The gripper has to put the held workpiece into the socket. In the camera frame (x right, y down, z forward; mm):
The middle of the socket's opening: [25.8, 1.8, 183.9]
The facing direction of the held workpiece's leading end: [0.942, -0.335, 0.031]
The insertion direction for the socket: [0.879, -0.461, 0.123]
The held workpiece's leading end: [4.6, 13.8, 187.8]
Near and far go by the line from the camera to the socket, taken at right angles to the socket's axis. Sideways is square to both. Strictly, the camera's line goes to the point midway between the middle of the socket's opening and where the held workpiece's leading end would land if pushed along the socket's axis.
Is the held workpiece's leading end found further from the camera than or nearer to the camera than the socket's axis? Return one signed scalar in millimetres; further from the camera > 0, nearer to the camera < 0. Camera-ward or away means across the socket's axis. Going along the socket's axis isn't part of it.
6.8
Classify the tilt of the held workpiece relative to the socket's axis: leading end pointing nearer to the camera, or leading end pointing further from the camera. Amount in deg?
nearer, 4.6 degrees
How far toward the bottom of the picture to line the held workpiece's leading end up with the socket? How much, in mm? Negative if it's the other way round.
-0.3
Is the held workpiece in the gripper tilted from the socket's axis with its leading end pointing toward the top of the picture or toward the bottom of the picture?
down
